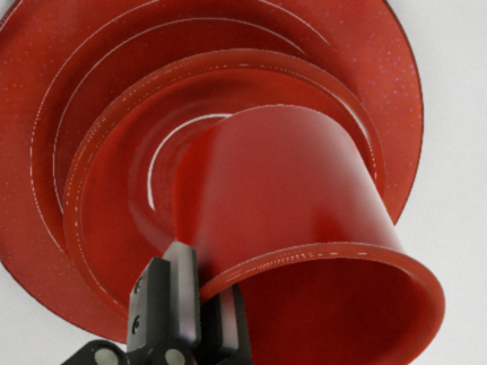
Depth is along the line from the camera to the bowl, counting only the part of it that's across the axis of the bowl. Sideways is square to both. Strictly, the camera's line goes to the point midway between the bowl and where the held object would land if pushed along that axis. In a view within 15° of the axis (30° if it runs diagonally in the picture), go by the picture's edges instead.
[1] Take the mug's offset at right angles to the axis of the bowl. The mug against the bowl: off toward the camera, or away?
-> toward the camera
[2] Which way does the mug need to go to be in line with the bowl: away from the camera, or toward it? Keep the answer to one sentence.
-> It needs to go away from the camera.
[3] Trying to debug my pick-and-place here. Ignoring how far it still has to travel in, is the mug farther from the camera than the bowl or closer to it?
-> Closer
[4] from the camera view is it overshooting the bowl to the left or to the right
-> to the right
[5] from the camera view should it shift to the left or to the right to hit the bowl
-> to the left
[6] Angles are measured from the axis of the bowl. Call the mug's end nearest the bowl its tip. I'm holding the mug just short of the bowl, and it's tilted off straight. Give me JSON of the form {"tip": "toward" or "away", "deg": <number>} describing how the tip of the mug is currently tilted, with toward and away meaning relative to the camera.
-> {"tip": "toward", "deg": 10}
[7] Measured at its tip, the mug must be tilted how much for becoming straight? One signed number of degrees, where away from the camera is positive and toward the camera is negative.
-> +10°
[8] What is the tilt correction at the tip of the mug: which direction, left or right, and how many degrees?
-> Left, 11°
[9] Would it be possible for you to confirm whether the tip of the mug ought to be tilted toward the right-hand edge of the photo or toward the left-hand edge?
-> It ought to be tilted toward the left-hand edge.
